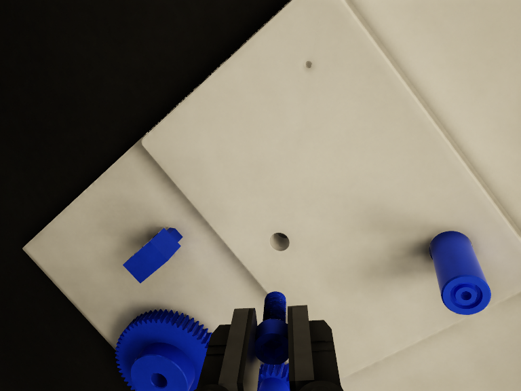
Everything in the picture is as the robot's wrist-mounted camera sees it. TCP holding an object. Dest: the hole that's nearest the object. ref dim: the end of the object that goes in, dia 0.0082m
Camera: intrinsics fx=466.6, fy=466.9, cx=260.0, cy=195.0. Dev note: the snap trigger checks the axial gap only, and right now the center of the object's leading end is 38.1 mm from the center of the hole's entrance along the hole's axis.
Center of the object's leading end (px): (275, 300)
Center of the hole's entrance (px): (279, 242)
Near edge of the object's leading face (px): (279, 291)
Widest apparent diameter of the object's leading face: 22 px
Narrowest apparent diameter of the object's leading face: 18 px
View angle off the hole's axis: 28 degrees
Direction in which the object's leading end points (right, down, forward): [0.06, -0.35, 0.93]
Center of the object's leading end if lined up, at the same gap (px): (259, 284)
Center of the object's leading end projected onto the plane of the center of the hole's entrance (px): (292, 255)

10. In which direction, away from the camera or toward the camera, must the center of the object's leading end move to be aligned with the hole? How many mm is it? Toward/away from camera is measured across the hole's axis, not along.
Toward, 3.6 mm

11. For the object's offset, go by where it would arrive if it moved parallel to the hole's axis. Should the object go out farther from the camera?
No

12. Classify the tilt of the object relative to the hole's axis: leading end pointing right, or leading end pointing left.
Left

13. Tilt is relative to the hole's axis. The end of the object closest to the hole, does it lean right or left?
It leans left.

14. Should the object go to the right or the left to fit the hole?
It should go to the left.
